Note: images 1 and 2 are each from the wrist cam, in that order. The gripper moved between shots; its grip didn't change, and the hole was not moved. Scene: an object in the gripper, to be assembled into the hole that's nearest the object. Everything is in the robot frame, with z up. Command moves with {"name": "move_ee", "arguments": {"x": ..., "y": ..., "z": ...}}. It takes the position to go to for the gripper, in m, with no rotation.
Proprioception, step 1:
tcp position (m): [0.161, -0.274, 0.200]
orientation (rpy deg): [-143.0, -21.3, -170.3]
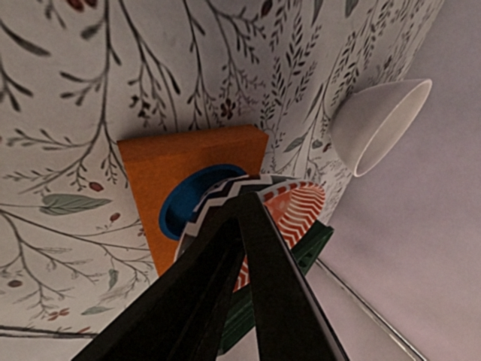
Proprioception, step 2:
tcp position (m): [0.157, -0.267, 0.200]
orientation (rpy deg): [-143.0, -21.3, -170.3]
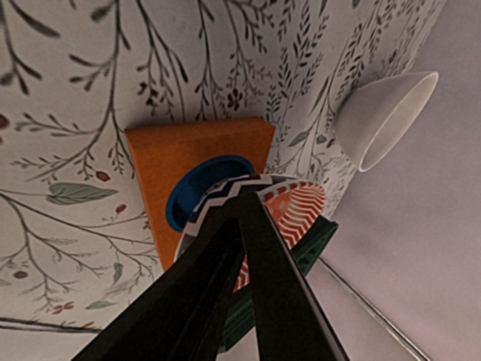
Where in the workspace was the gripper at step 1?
[0.161, -0.274, 0.200]
